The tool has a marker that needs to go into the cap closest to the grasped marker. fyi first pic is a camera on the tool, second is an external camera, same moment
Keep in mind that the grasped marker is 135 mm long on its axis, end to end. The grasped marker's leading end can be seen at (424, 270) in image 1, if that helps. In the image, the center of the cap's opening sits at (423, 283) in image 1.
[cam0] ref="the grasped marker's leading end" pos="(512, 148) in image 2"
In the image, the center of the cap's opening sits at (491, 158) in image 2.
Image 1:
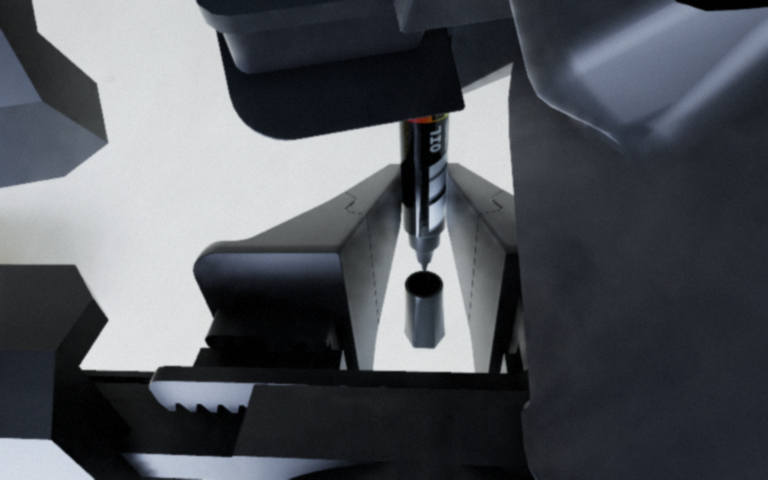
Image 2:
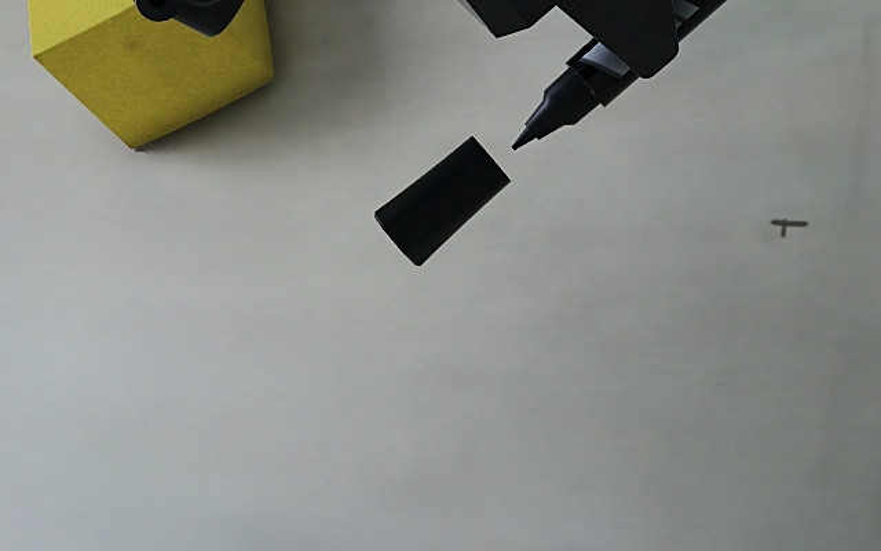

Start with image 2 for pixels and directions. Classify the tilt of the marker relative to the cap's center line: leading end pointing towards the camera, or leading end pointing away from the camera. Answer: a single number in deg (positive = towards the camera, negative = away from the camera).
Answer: -1
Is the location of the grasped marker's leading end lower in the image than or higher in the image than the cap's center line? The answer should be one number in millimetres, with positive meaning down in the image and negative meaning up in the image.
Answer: +2
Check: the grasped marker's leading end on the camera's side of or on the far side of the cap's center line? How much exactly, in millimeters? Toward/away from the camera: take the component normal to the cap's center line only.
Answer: 1 mm to the far side
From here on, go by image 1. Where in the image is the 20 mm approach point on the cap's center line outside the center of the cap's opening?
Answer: (423, 244)
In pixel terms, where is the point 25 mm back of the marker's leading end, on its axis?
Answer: (424, 219)
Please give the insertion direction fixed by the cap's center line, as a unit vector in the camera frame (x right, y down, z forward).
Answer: [0.07, 0.76, 0.65]
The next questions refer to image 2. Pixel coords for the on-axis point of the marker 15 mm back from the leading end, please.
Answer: (559, 107)
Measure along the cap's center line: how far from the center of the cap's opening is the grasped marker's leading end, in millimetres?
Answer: 5 mm
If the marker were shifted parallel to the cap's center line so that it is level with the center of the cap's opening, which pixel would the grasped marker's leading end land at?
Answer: (495, 163)
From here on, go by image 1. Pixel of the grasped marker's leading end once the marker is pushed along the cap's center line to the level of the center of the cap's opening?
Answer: (424, 280)
